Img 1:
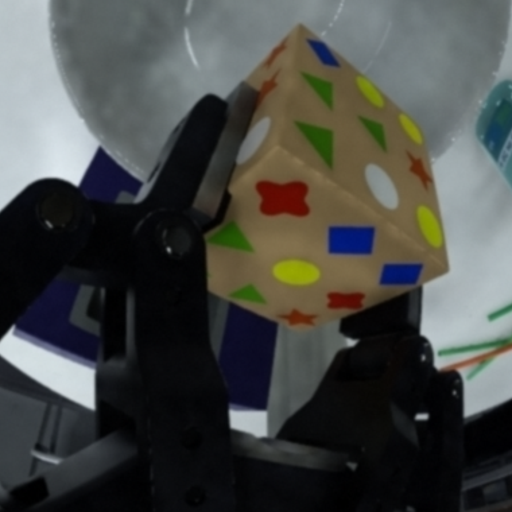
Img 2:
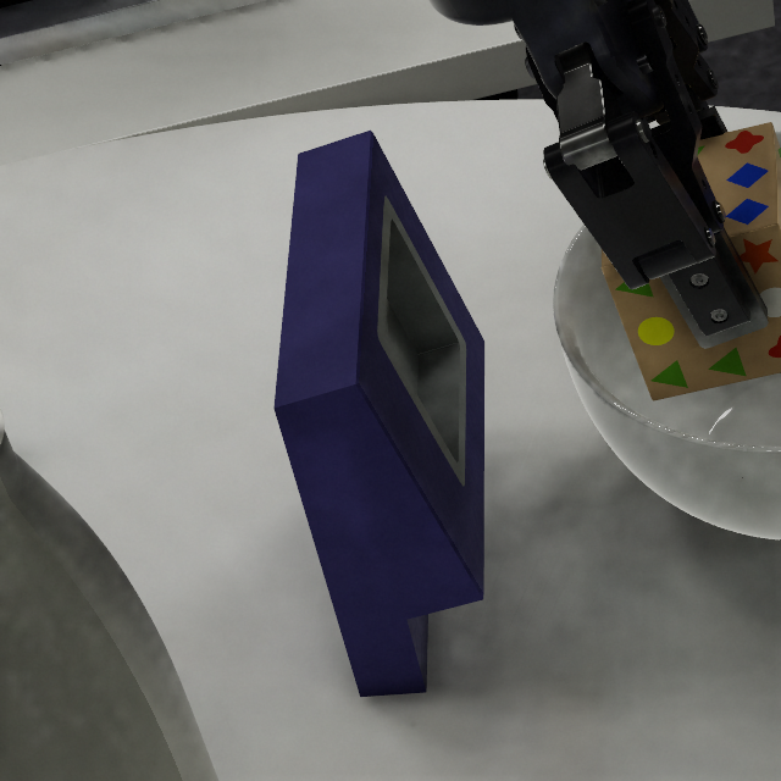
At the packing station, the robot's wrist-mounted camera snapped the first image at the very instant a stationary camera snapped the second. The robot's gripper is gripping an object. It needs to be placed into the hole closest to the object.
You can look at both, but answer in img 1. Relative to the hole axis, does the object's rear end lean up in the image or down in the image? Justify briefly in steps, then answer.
Leading end at (246, 229)
50 mm back along its center line: (361, 141)
If it were straight, that would be at (360, 148)
The difference has a component of 8.9 px up in the image
At about 3.31 px/mm, that's 8.9 / 3.31 = 2.7 mm
Its rear end leans asin(2.7 / 50) = 3° that way, so its leading end points down in the image
=> Up
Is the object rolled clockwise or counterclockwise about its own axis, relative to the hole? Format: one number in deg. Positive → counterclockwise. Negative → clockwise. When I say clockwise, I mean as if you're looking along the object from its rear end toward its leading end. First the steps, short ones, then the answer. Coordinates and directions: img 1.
Across its leading end, its midline runs from (174, 188) to (308, 263)
Matched to the hole, that would run from (173, 192) to (308, 259)
So it's rolled about 4° clockwise
=> -4
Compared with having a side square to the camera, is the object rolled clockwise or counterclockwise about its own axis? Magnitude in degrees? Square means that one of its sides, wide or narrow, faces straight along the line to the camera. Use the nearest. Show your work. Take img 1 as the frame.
Across its leading end, its midline runs from (174, 188) to (308, 263)
Square to the camera, that would run from (197, 163) to (295, 294)
So it's rolled about 32° counterclockwise
=> Counterclockwise, 32 degrees
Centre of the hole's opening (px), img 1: (164, 282)
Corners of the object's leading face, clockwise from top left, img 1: (197, 132), (312, 205), (301, 334), (145, 261)
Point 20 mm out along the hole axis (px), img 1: (183, 269)
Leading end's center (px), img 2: (624, 282)
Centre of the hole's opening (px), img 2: (424, 340)
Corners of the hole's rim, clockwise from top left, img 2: (390, 215), (460, 342), (458, 466), (384, 338)
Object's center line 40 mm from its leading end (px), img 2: (752, 252)
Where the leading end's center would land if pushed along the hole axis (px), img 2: (424, 341)
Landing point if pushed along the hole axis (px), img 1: (165, 282)
